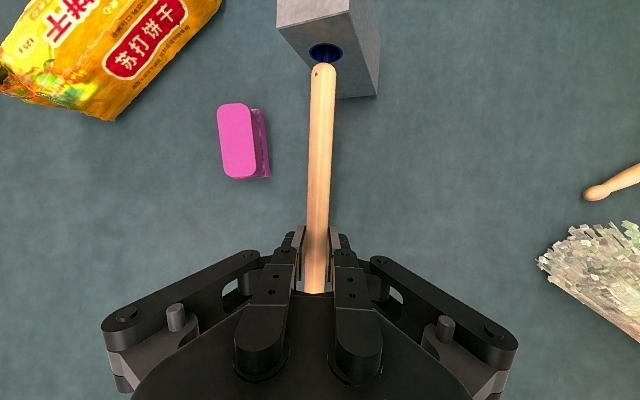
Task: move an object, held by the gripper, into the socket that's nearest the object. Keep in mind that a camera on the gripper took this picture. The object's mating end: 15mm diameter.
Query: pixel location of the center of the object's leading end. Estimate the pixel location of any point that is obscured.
[324, 64]
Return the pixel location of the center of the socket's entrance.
[325, 53]
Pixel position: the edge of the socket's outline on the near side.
[326, 44]
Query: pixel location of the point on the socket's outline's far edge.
[325, 61]
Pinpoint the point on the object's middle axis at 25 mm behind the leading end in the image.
[322, 108]
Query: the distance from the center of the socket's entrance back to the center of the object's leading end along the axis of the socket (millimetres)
11
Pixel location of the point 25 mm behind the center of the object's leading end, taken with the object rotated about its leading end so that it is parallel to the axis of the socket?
[322, 107]
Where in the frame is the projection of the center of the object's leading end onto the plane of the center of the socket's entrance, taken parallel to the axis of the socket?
[325, 44]
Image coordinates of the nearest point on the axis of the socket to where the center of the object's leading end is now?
[325, 71]
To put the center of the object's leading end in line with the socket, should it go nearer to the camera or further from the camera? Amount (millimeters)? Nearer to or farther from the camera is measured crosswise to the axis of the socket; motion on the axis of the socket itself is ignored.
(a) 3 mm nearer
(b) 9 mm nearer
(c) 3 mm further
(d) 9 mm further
d
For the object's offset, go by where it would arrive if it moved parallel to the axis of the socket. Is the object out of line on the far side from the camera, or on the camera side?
On the camera side, 9 mm.
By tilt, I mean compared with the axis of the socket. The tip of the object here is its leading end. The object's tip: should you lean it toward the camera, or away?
away
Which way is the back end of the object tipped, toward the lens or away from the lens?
Away from the lens
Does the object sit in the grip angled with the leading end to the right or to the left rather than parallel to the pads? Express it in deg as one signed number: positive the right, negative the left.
0
